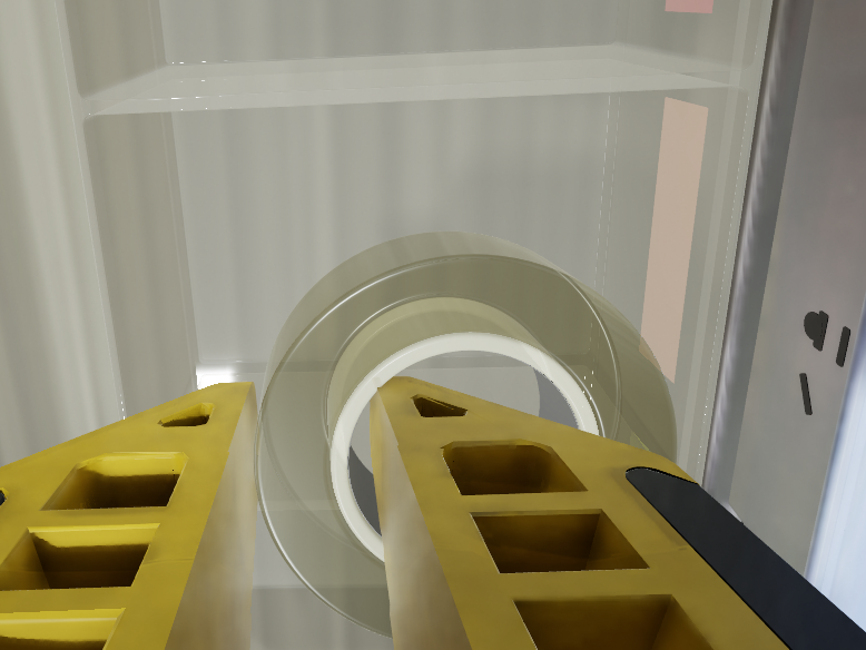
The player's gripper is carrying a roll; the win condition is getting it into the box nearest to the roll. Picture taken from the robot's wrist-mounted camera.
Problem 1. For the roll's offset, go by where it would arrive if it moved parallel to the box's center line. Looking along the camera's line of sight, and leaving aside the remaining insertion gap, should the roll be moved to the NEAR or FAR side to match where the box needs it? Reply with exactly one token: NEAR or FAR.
NEAR

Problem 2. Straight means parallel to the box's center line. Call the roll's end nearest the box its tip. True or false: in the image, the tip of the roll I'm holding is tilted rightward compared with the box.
False

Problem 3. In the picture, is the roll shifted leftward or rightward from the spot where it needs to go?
It's shifted rightward.

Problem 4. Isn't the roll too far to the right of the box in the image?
Yes

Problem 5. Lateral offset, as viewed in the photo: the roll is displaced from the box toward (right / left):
Right

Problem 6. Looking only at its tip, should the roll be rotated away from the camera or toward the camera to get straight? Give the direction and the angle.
Toward the camera, 7°

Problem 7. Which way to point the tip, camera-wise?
Toward the camera.
